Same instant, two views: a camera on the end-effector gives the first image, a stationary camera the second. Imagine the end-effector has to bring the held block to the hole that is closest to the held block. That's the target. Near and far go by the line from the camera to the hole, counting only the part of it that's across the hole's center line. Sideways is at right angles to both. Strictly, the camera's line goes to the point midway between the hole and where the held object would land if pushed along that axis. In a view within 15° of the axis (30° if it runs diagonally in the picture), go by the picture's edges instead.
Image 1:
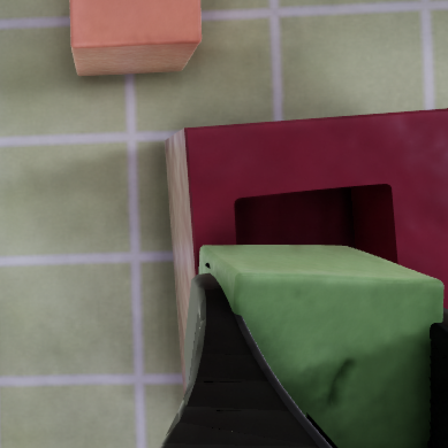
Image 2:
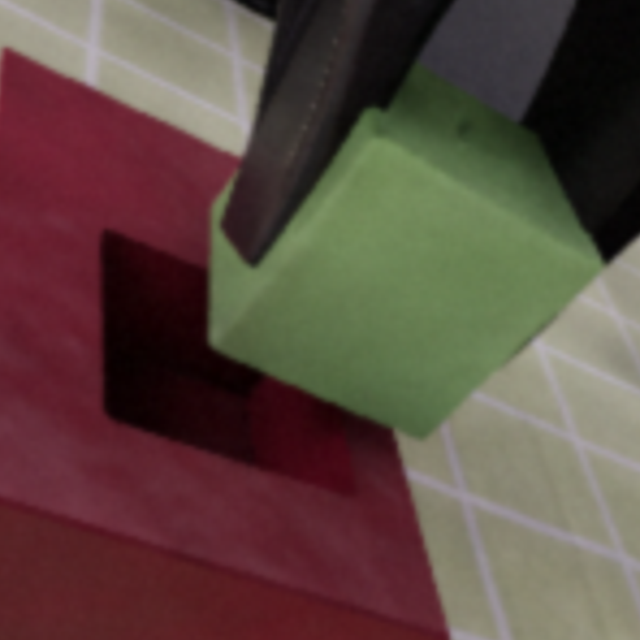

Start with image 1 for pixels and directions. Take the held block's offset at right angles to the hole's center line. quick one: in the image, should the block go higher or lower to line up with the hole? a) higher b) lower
a
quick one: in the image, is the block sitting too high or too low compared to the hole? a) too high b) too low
b
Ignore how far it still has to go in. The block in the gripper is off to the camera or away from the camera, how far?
To the camera, 5.3 mm.
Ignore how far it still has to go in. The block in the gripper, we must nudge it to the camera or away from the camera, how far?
Away from the camera, 5.3 mm.
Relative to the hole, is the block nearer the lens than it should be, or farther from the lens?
Nearer
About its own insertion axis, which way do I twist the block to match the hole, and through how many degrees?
Counterclockwise, through 6 degrees.
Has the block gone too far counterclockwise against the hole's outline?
No
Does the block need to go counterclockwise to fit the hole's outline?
Yes
